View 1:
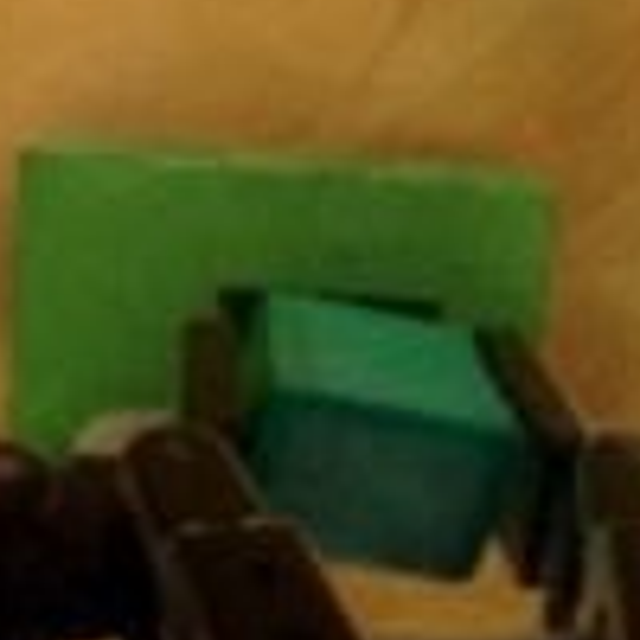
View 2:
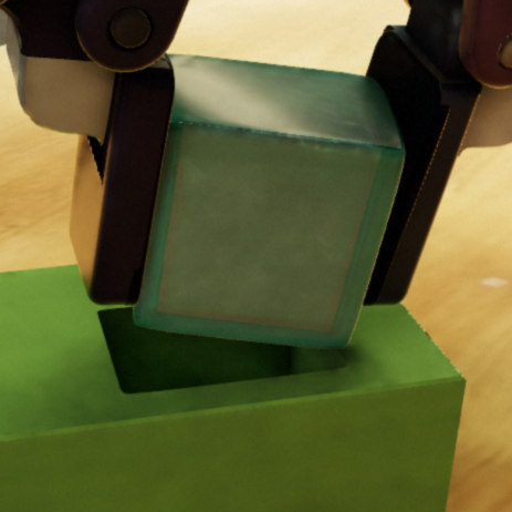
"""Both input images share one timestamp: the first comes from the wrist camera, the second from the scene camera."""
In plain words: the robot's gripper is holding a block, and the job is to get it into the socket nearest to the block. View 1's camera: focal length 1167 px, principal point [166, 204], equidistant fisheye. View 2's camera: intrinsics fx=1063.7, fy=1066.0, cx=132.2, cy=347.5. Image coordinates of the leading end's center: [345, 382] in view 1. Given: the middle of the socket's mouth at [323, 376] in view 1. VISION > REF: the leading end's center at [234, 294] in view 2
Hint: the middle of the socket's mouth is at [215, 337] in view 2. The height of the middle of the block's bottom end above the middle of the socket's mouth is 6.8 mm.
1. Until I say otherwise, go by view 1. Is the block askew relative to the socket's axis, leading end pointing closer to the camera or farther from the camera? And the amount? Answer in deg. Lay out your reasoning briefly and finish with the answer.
Leading end at [345, 382]
30 mm back along its center line: [373, 482]
If it were straight, that would be at [348, 448]
The difference has a component of 36.0 px farther from the camera
At about 7.43 px/mm, that's 36.0 / 7.43 = 4.8 mm
Its back end leans asin(4.8 / 30) = 9° that way, so its leading end points closer to the camera
Answer: closer, 9°

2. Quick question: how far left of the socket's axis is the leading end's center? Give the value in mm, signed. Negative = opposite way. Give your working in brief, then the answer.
Leading end at [345, 382], socket at [323, 376]
Gap along the axis ≈ 6.8 mm
Pushed straight in, it lands at [344, 370]
Its miss has a component of 21.5 px right
Scale that way ≈ 6.42 px/mm
Offset = 21.5 / 6.42 = 3.3 mm
Answer: -3.3

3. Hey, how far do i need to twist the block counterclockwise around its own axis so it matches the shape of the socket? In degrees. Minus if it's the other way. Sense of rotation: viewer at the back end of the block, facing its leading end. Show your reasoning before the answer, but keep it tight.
Across its leading end, its midline runs from [239, 359] to [447, 403]
Matched to the socket, that would run from [236, 377] to [451, 385]
So it's rolled about 10° clockwise
Answer: 10

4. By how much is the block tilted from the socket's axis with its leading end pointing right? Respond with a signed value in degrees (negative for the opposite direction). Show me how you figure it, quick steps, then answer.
Leading end at [345, 382]
30 mm back along its center line: [373, 482]
If it were straight, that would be at [348, 448]
The difference has a component of 25.1 px right
At about 7.94 px/mm, that's 25.1 / 7.94 = 3.2 mm
Its back end leans asin(3.2 / 30) = 6° that way, so its leading end points left
Answer: -6

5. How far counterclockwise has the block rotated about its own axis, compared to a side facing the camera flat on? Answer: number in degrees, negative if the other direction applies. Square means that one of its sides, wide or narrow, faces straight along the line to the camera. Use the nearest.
-31

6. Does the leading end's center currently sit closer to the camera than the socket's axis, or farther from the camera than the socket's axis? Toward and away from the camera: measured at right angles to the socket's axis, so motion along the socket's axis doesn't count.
closer

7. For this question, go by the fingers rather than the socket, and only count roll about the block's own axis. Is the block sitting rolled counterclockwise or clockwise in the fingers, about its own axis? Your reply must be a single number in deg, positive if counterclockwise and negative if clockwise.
-11

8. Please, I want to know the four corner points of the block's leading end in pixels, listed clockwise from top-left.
[261, 282], [473, 329], [422, 472], [219, 432]

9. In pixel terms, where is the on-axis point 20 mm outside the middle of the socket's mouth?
[322, 415]

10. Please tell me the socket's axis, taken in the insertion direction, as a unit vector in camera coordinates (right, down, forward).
[0.14, -0.13, 0.98]

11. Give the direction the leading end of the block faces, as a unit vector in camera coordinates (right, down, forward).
[0.02, -0.28, 0.96]

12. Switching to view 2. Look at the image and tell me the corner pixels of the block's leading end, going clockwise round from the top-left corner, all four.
[131, 240], [324, 260], [347, 353], [131, 332]

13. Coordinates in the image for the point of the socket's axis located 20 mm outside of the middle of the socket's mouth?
[217, 223]

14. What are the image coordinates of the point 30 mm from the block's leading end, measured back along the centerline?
[271, 122]

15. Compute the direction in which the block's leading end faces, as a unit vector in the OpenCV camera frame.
[-0.12, 0.78, 0.62]

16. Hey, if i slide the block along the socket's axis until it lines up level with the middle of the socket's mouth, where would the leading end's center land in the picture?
[233, 331]

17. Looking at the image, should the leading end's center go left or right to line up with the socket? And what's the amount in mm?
left, 2.8 mm

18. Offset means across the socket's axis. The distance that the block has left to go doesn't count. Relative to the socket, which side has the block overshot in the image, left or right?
Right
